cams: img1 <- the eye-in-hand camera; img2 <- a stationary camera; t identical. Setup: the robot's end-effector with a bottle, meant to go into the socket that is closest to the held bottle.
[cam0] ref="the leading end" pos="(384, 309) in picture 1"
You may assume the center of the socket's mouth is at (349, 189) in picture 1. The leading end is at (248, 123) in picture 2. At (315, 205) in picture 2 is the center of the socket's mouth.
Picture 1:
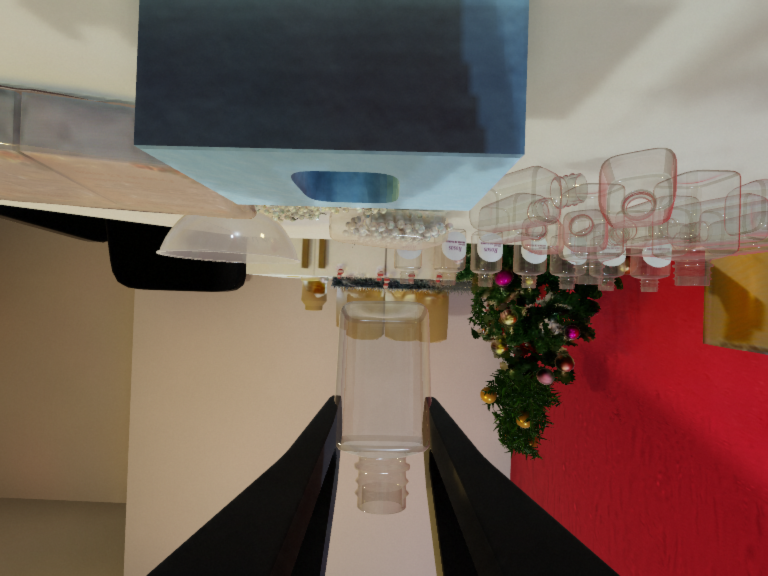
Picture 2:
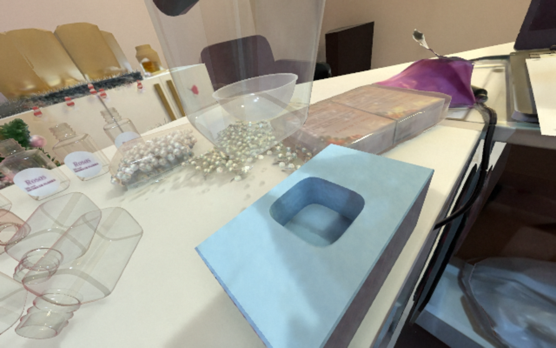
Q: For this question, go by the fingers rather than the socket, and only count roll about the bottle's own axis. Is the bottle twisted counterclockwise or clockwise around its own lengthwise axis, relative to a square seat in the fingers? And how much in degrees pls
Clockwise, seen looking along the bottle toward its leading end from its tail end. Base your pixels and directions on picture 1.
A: 1 degree counterclockwise
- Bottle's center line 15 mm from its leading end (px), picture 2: (243, 72)
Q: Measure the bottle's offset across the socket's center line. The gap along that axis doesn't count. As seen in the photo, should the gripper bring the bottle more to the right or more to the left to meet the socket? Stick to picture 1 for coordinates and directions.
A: It should bring it more to the left.
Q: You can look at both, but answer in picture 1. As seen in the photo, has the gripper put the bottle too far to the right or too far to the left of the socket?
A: It has put it too far to the right.
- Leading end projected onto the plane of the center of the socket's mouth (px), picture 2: (272, 209)
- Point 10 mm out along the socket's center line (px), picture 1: (347, 221)
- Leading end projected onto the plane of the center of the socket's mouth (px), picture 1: (388, 201)
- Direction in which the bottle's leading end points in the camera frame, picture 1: [0.02, -0.95, 0.32]
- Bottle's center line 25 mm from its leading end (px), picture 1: (383, 384)
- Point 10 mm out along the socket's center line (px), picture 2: (313, 186)
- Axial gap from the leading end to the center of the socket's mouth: 37.6 mm
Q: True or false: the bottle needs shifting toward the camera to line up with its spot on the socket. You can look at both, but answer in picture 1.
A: True
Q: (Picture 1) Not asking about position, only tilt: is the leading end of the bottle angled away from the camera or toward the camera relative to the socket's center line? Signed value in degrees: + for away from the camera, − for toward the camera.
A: 18
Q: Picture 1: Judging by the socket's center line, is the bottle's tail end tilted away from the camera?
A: No
